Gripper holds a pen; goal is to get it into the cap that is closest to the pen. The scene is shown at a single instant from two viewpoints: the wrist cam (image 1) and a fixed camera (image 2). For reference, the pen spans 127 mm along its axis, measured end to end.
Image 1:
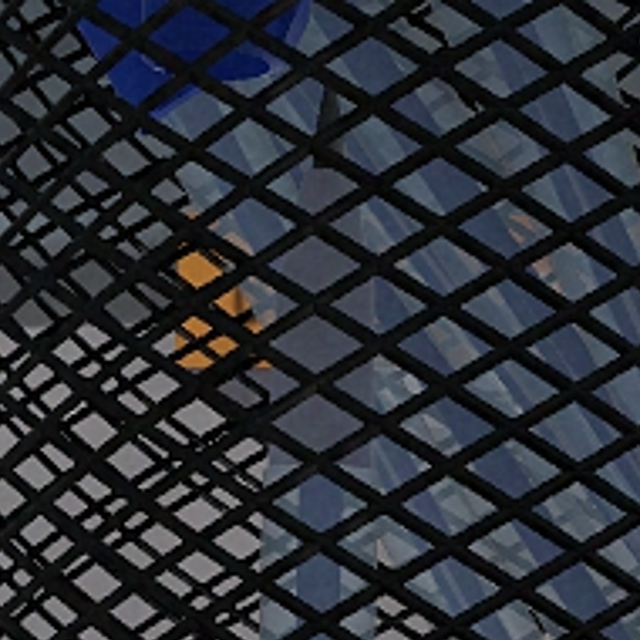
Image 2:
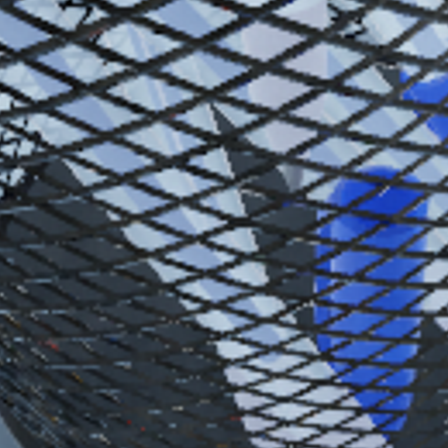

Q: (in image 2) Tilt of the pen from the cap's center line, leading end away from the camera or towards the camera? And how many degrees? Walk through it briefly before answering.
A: If it were straight, the pen would be seen about 42° from end-on
It's seen about 42° from end-on
Its back end leans 42 - 42 = 0°
Final answer: 0 degrees

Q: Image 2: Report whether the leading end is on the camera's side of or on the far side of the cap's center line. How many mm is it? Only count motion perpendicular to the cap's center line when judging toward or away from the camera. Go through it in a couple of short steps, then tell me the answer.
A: Image 2: leading end at (295, 195), cap at (380, 198)
Image 1: leading end at (330, 79), cap at (213, 64)
Let g be the gap along the axis, d the offset away from image 2's camera, and s the offset to the right in image 2
s ≈ -7.9 mm
In image 2 it looks 0.1 mm out along the axis: 0.67 g + 0.74 d + 0.04 s = 0.1
In image 1 it looks 0.6 mm out along the axis: 0.97 g + 0.25 d + 0.06 s = 0.6
Solving: g = 1.3 mm, d = -0.6 mm
Final answer: 0.6 mm to the camera's side

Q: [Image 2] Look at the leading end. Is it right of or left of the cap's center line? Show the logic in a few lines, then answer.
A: Leading end at (295, 195), cap at (380, 198)
Gap along the axis ≈ 1.2 mm
Pushed straight in, it lands at (296, 204)
Its miss has a component of 84.4 px left
Scale that way ≈ 10.67 px/mm
Offset = 84.4 / 10.67 = 7.9 mm
Final answer: Left

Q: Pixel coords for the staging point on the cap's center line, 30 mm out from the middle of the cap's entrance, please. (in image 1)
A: (198, 527)

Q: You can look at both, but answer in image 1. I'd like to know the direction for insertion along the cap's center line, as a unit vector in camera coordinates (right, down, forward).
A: [0.04, -1.00, -0.06]

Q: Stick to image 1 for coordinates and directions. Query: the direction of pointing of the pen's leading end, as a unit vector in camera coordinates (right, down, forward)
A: [0.03, -1.00, -0.06]

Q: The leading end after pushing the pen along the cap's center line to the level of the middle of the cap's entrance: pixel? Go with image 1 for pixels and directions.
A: (331, 59)
